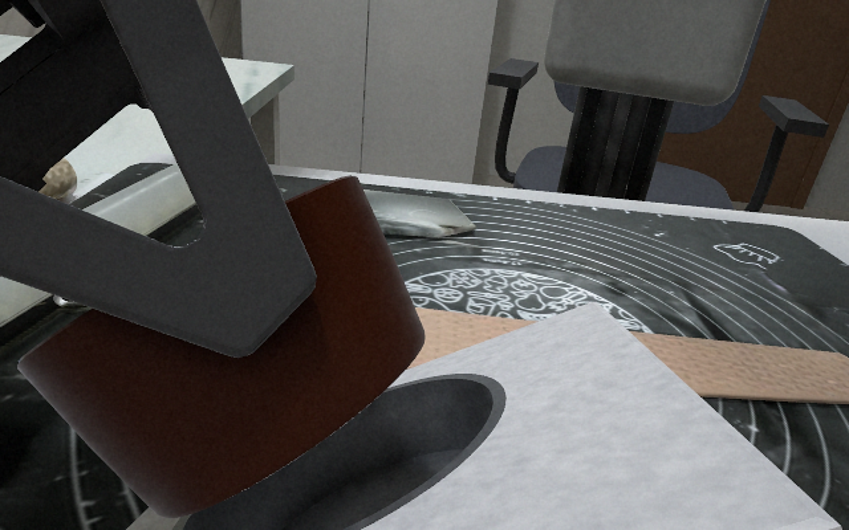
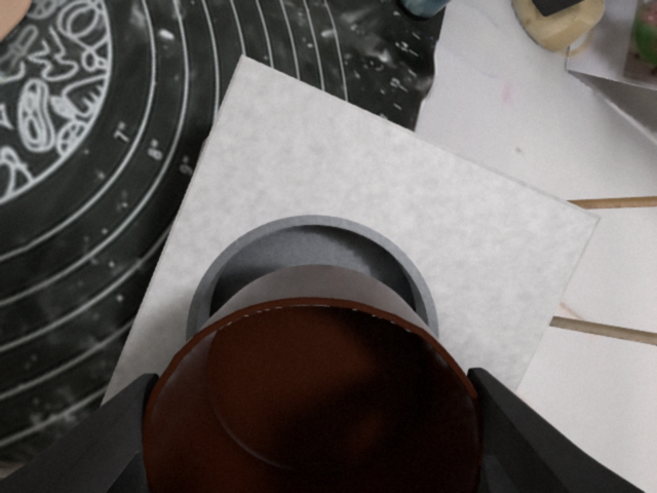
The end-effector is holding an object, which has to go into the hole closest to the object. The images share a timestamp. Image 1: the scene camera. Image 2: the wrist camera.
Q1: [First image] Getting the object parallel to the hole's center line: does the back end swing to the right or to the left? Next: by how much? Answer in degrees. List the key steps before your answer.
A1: Leading end at [299, 412]
10 mm back along its center line: [270, 367]
If it were straight, that would be at [278, 363]
The difference has a component of 8.8 px to the left
At about 5.67 px/mm, that's 8.8 / 5.67 = 1.6 mm
Its back end leans asin(1.6 / 10) = 9° that way, so its leading end points to the right
Answer: right, 9°
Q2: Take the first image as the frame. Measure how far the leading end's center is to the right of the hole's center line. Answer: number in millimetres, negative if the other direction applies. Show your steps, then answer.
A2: Leading end at [299, 412], hole at [341, 452]
Gap along the axis ≈ 10.8 mm
Pushed straight in, it lands at [321, 464]
Its miss has a component of 23.2 px to the left
Scale that way ≈ 5.5 px/mm
Offset = 23.2 / 5.5 = 4.2 mm
Answer: -4.2
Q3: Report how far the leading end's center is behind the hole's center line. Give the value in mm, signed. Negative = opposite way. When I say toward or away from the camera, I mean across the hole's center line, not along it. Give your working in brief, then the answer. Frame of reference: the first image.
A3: The first image: leading end at [299, 412], hole at [341, 452]
The second image: leading end at [317, 371], hole at [313, 341]
Let g be the gap along the axis, d the offset away from the first image's camera, and s the offset to the right in the first image
s ≈ -4.2 mm
In the first image it looks 10.0 mm out along the axis: 0.95 g + 0.31 d + 0.01 s = 10.0
In the second image it looks 1.0 mm across the axis (right is positive): -1.0 d = 1.0
Solving: g = 10.9 mm, d = -1.0 mm
Answer: -1.0
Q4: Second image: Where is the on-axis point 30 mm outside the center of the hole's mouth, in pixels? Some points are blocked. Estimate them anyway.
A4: [312, 385]
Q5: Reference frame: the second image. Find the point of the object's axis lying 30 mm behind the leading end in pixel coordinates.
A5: [314, 452]
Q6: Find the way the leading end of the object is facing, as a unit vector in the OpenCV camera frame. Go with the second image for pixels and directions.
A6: [0.00, -0.27, 0.96]
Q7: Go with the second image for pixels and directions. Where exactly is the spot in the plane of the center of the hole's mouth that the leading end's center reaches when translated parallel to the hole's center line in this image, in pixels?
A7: [316, 356]
